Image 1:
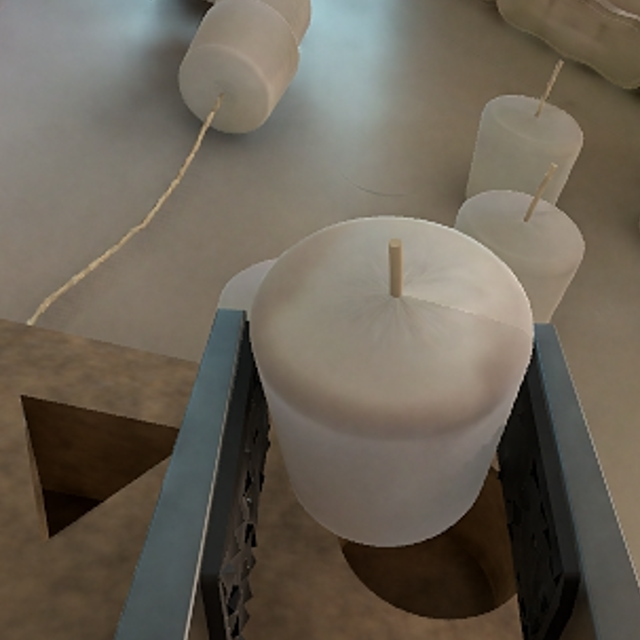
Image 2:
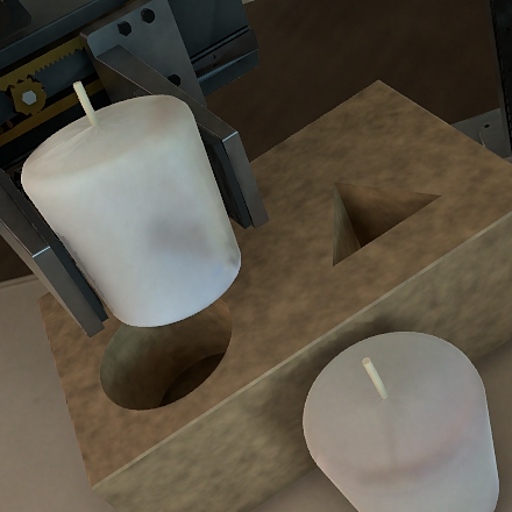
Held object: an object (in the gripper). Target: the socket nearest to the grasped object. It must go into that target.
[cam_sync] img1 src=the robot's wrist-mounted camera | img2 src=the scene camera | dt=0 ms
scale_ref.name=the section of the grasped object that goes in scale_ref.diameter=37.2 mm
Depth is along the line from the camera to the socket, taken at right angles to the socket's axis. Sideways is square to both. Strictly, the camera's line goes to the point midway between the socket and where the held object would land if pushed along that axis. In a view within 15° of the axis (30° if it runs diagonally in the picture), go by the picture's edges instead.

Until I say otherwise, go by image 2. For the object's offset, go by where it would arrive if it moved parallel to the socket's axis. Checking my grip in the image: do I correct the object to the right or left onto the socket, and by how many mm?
Left, 12.1 mm
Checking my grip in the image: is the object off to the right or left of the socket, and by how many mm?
Right, 12.1 mm
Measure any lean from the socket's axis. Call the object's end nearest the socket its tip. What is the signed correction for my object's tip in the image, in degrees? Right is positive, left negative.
8°
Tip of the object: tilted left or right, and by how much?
Left by 8°
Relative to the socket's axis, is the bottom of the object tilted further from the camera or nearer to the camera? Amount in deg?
7 deg nearer
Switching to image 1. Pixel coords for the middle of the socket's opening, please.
[438, 524]
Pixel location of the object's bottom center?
[388, 460]
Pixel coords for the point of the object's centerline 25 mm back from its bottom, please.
[392, 372]
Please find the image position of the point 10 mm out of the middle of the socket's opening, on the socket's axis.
[450, 493]
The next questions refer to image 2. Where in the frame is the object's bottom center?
[178, 284]
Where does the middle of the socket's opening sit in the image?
[164, 346]
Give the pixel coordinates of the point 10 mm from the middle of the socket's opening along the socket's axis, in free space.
[144, 322]
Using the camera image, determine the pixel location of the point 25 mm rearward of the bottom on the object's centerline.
[132, 195]
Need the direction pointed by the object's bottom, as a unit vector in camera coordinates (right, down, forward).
[0.31, 0.73, 0.61]
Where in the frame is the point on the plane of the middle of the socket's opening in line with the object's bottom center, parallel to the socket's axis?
[205, 321]
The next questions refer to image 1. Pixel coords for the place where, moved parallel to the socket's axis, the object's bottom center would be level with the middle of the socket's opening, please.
[374, 509]
